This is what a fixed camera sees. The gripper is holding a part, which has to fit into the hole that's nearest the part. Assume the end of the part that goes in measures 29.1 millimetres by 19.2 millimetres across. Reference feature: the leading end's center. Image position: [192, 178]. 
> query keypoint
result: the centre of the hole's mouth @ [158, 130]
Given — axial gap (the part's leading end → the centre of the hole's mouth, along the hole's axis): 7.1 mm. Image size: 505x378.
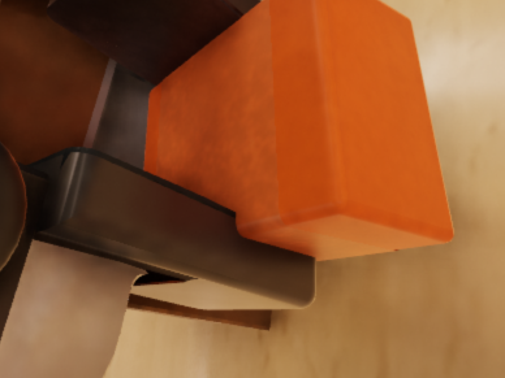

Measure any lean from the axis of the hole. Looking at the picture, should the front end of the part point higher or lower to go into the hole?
higher
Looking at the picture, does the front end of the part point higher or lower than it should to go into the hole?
lower
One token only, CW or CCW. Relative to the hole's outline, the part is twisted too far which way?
CCW
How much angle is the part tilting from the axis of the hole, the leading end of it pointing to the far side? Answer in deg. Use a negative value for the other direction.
3
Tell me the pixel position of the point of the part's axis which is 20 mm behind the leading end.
[273, 144]
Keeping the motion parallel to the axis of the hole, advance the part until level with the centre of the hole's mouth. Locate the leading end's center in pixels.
[167, 184]
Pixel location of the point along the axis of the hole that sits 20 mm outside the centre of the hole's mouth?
[233, 101]
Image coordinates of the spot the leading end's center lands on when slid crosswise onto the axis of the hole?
[182, 121]
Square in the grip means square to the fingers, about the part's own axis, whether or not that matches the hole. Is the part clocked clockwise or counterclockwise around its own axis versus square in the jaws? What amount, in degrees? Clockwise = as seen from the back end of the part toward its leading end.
8° counterclockwise
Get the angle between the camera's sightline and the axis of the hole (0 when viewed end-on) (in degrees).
37
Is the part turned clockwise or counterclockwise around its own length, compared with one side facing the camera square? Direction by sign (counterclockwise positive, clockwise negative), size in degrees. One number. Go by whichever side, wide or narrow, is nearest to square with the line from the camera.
-29
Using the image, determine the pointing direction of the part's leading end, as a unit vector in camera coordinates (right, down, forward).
[-0.60, 0.32, 0.74]
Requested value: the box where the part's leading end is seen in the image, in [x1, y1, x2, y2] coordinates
[133, 87, 237, 270]
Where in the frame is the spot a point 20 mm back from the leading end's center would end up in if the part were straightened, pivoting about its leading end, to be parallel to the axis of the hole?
[283, 157]
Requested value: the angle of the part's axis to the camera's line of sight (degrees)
36
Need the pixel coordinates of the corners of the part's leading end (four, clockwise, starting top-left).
[147, 87], [236, 115], [237, 270], [133, 263]
